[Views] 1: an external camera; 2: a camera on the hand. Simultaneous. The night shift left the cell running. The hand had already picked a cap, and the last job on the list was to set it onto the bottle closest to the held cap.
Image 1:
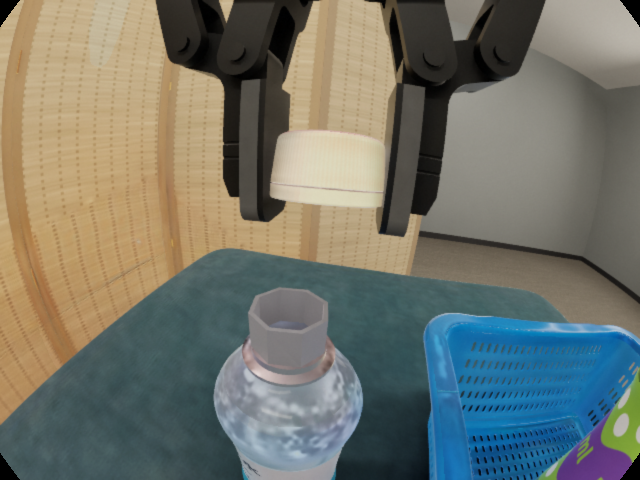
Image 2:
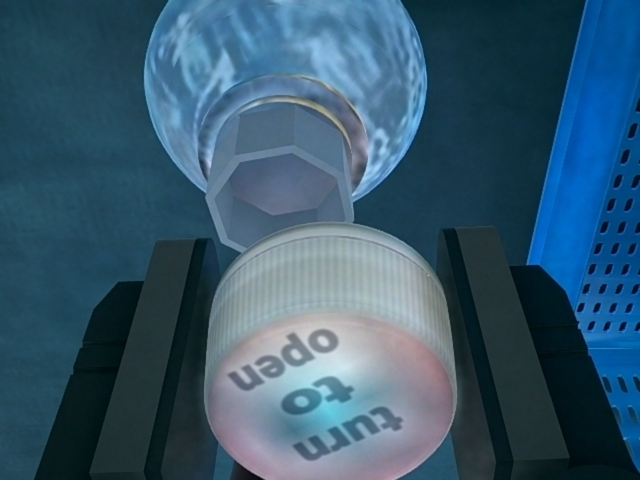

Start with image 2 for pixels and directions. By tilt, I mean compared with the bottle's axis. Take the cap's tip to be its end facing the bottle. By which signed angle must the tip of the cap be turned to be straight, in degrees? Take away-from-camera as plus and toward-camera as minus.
-6°

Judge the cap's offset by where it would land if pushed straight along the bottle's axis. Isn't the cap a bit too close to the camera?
Yes

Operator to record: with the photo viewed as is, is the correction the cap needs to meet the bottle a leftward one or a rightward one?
Leftward
